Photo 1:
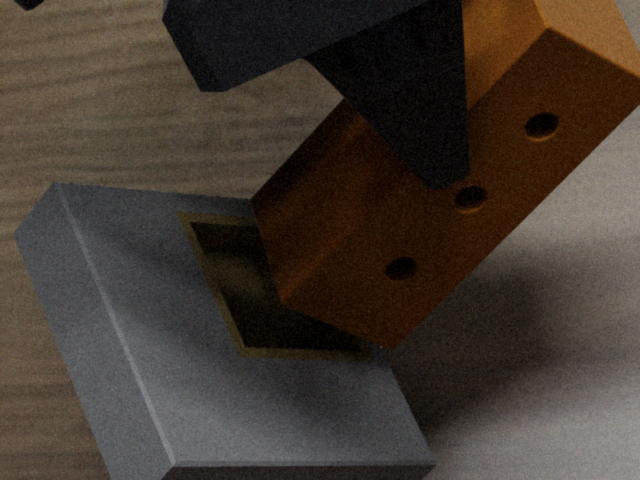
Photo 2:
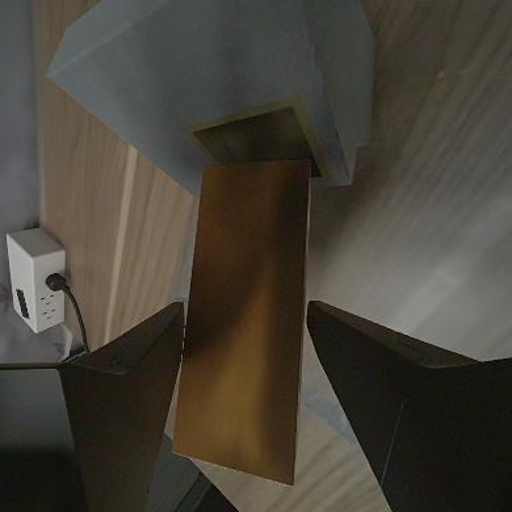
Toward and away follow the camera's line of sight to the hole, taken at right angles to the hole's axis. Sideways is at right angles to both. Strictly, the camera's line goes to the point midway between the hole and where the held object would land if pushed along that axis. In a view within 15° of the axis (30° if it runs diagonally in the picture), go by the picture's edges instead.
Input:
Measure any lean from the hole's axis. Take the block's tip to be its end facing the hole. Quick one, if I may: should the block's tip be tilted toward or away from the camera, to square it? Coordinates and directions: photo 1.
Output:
Away

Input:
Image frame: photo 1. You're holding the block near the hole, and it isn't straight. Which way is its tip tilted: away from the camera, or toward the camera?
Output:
toward

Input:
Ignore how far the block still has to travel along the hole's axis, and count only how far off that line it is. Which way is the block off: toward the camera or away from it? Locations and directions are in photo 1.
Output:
Away from the camera, 6.8 mm.

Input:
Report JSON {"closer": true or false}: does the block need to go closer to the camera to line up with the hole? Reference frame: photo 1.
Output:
{"closer": true}

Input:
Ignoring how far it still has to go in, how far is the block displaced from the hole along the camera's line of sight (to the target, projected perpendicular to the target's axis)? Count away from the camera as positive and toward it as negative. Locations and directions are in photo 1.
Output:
+6.8 mm

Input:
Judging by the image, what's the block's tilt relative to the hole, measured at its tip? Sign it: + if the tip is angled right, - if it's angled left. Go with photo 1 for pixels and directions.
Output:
-2°

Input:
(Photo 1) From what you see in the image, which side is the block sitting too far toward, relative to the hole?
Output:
The right

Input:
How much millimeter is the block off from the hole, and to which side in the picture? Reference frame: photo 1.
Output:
6.8 mm to the right

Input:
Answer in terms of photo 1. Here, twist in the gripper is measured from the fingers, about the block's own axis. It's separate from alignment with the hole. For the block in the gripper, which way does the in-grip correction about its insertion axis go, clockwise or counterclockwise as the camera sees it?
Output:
clockwise

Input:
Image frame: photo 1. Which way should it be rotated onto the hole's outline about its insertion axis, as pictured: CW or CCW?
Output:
CCW

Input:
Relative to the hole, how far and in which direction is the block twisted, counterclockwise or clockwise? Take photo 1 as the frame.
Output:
It's twisted 15° clockwise.

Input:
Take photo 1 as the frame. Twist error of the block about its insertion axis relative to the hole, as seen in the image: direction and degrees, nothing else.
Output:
clockwise 15°
